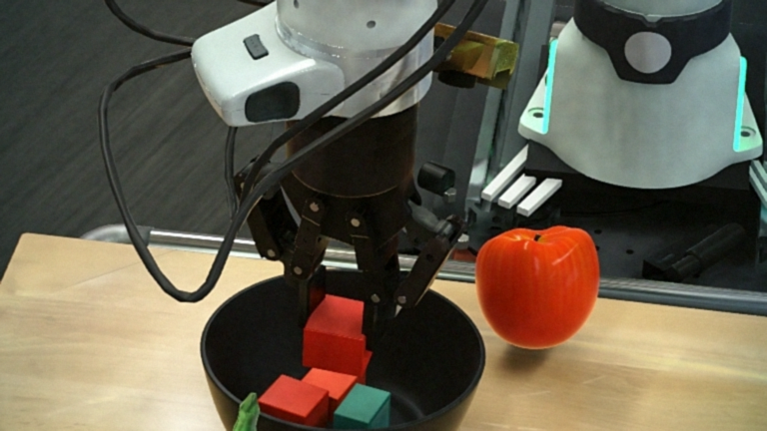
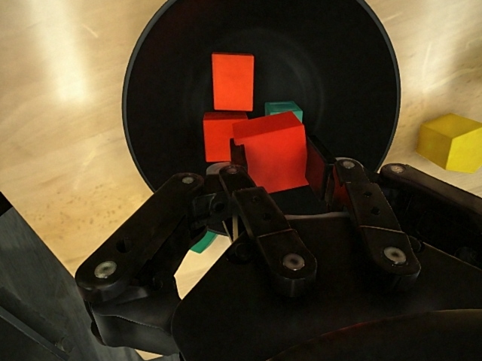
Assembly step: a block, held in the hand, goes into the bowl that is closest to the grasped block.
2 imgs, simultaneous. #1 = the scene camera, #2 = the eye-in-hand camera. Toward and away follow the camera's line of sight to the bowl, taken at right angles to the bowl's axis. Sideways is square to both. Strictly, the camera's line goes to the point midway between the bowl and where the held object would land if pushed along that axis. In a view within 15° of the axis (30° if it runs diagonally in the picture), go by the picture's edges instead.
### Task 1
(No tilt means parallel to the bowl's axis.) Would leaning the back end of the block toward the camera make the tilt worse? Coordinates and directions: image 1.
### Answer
Yes
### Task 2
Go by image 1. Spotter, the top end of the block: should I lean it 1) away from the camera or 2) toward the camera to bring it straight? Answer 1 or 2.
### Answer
1
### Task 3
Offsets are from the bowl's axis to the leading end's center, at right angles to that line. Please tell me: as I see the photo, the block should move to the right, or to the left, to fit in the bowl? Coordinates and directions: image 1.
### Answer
To the right
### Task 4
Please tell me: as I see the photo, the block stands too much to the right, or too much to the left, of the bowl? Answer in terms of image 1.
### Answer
Too much to the left
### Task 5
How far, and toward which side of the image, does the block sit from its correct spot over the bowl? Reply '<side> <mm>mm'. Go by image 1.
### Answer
left 1.7mm
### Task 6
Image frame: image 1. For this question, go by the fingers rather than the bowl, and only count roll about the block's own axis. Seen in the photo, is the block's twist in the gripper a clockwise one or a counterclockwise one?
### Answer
It's a counterclockwise twist.
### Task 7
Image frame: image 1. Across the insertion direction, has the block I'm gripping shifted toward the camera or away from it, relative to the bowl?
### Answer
It has shifted toward the camera.
